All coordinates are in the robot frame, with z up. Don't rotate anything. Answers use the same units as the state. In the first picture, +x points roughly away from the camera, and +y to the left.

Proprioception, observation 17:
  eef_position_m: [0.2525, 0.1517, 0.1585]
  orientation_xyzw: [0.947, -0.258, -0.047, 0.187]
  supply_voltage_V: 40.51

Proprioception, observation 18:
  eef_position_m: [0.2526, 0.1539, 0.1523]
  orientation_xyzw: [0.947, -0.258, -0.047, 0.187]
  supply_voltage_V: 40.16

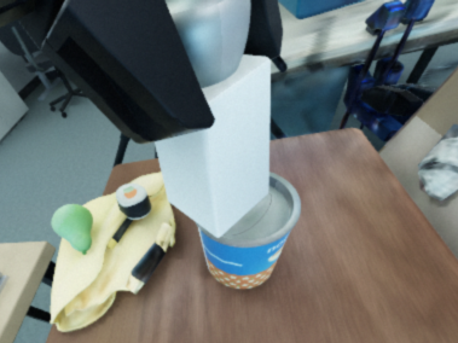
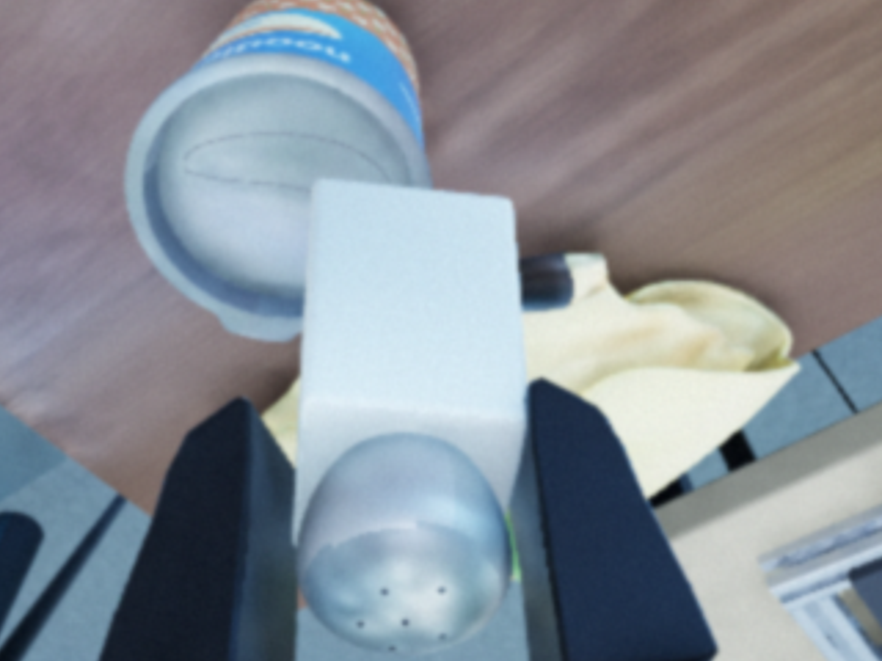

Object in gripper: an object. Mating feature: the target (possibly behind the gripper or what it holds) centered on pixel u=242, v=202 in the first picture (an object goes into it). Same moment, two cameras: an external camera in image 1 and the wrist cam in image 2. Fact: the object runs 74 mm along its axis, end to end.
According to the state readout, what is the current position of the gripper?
[0.2526, 0.1539, 0.1523]
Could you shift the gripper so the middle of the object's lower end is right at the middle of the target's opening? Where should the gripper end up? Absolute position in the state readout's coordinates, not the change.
[0.2747, 0.1393, 0.1228]
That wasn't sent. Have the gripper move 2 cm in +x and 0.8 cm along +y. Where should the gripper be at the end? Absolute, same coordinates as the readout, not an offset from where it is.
[0.2726, 0.1619, 0.1523]
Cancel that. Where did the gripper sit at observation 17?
[0.2525, 0.1517, 0.1585]
